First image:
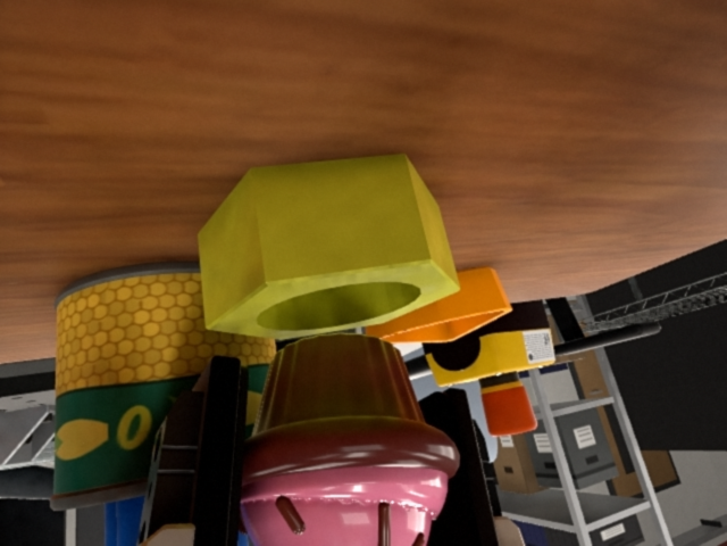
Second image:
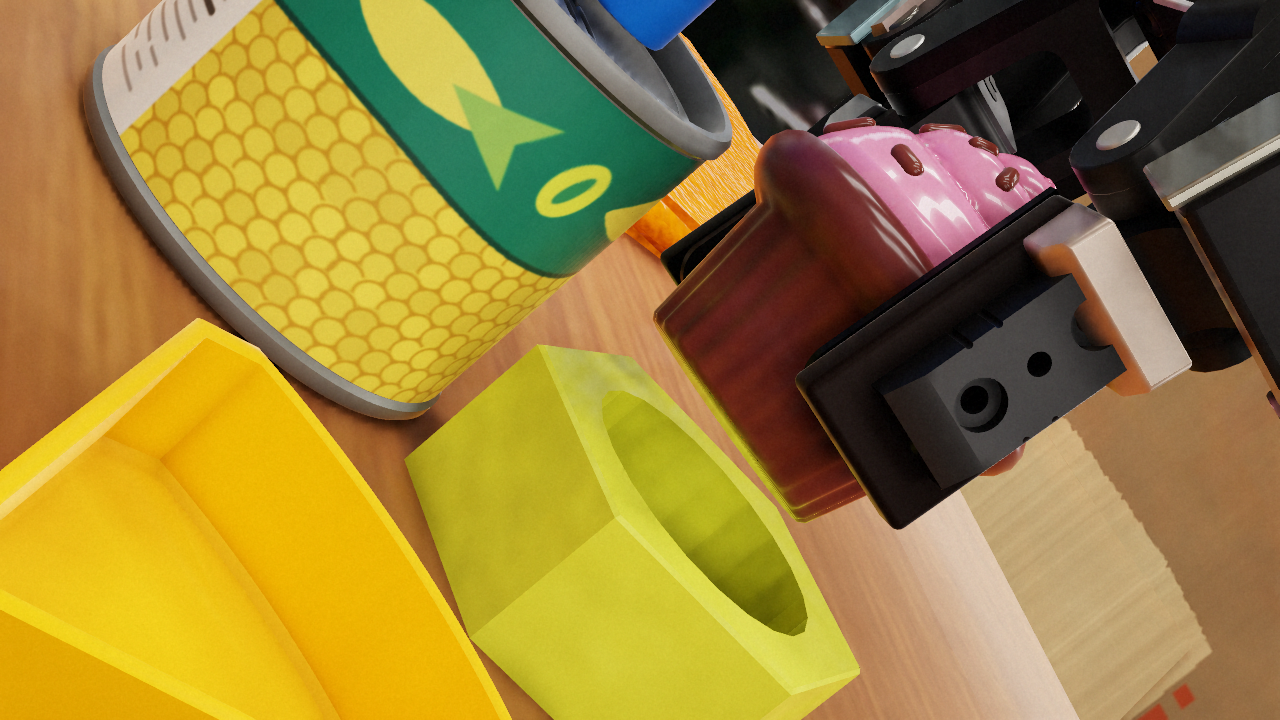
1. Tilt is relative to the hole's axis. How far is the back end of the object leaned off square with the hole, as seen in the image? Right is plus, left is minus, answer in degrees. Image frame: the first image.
-6.3°

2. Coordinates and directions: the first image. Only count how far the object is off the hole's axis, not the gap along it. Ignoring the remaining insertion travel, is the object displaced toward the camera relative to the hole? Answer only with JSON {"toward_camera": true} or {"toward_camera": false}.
{"toward_camera": false}

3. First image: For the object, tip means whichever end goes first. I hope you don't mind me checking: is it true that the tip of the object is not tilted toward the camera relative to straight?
Yes

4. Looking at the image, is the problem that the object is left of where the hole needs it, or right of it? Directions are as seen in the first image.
It's left of it.
